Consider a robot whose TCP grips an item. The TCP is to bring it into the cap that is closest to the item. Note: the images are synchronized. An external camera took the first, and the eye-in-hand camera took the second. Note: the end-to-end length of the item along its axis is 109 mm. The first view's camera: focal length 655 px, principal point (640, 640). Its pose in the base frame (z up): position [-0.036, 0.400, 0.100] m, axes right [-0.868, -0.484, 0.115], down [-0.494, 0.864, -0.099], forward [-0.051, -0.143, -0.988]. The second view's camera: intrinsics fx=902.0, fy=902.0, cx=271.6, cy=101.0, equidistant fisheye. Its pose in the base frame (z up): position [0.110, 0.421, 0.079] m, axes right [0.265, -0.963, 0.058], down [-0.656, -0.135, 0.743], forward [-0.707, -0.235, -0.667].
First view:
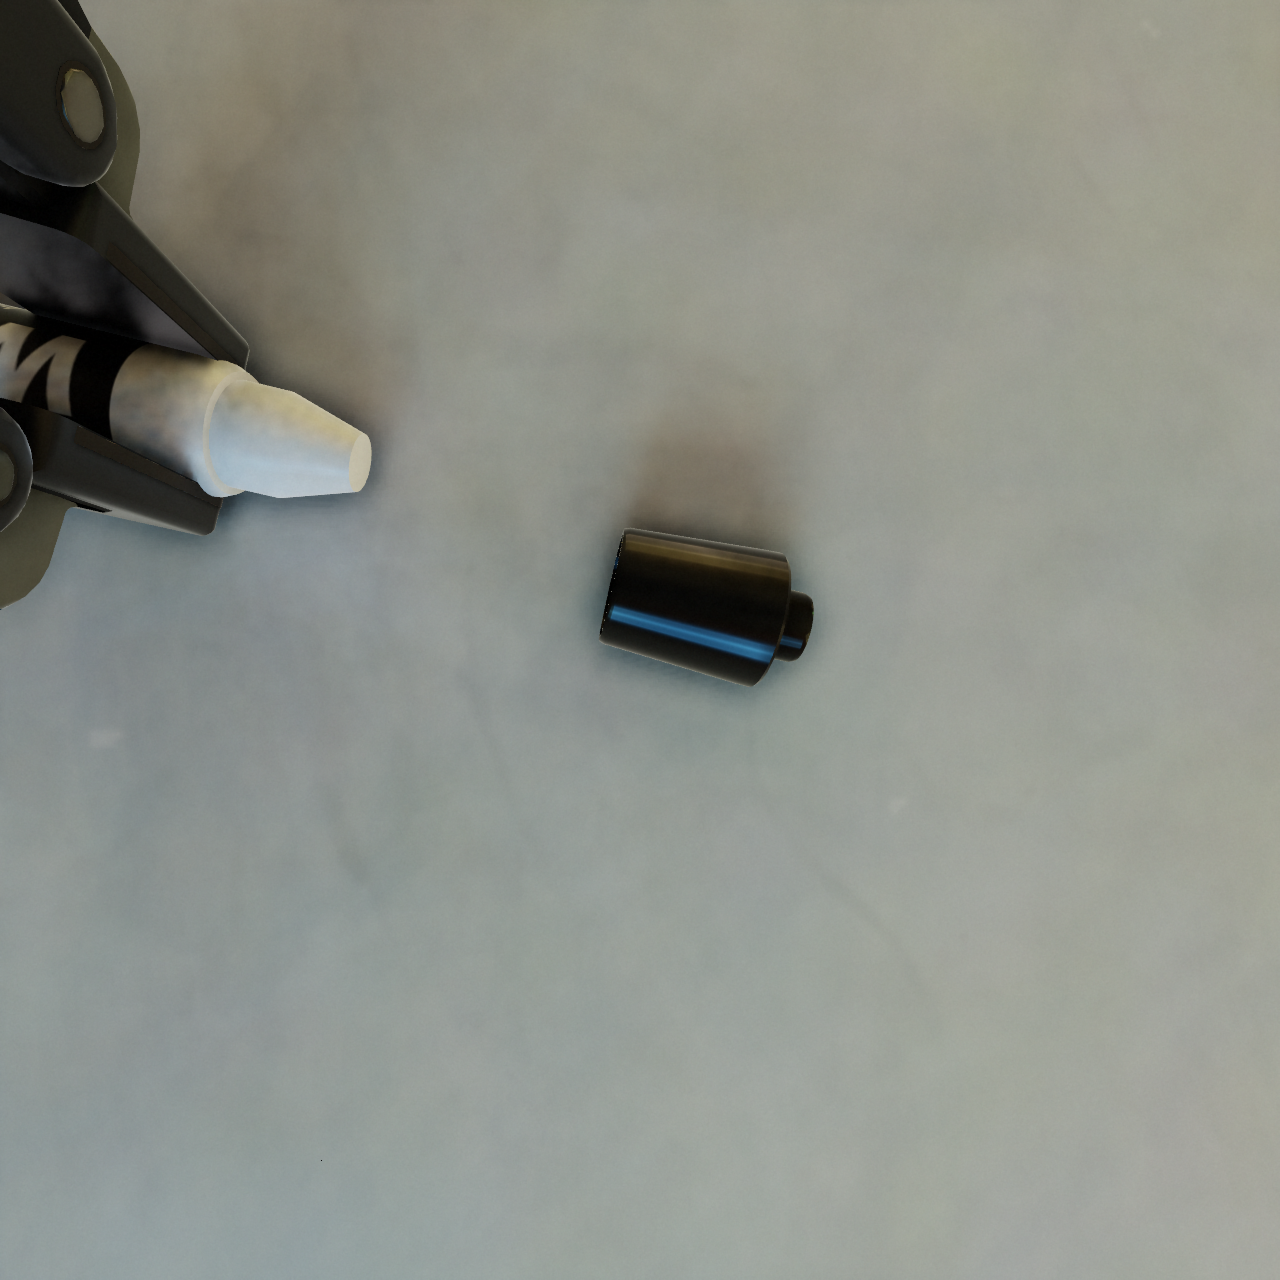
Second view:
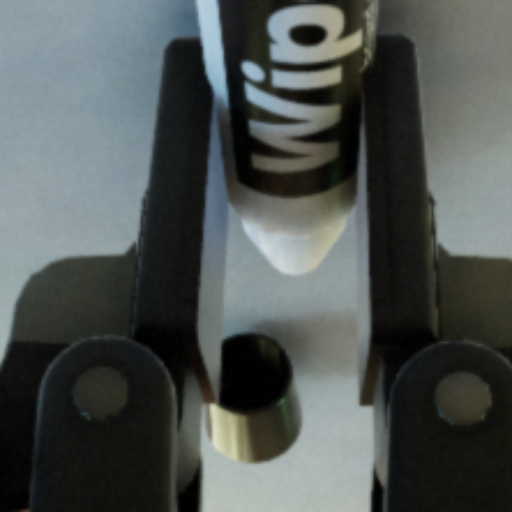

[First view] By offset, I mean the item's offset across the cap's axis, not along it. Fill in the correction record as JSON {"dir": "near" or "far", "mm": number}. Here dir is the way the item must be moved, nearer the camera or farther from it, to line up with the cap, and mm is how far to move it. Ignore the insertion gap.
{"dir": "near", "mm": 3}
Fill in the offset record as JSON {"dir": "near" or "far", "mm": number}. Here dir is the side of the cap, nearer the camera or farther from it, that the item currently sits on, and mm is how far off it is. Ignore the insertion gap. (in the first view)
{"dir": "far", "mm": 3}
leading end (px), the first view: (360, 463)
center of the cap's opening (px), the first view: (611, 584)
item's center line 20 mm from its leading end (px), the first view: (211, 427)
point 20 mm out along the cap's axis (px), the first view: (469, 552)
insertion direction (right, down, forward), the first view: [0.97, 0.22, 0.09]
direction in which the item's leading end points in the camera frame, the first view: [0.97, 0.21, 0.10]
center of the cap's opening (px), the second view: (247, 372)
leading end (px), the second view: (295, 251)
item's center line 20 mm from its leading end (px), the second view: (293, 167)
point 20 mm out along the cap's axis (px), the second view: (240, 320)
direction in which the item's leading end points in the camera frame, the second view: [0.04, 0.66, 0.75]
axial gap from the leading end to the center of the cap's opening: 37 mm
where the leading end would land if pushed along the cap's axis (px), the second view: (297, 362)
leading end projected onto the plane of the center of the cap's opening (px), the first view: (624, 526)
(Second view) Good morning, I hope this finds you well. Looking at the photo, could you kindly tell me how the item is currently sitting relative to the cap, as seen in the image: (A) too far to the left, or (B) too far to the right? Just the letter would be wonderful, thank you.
B
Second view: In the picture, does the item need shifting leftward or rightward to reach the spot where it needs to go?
It needs shifting leftward.
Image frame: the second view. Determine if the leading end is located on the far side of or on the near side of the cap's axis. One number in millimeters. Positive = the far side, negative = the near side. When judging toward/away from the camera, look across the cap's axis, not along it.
+1
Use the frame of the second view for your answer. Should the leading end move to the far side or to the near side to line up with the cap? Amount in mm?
1 mm to the near side
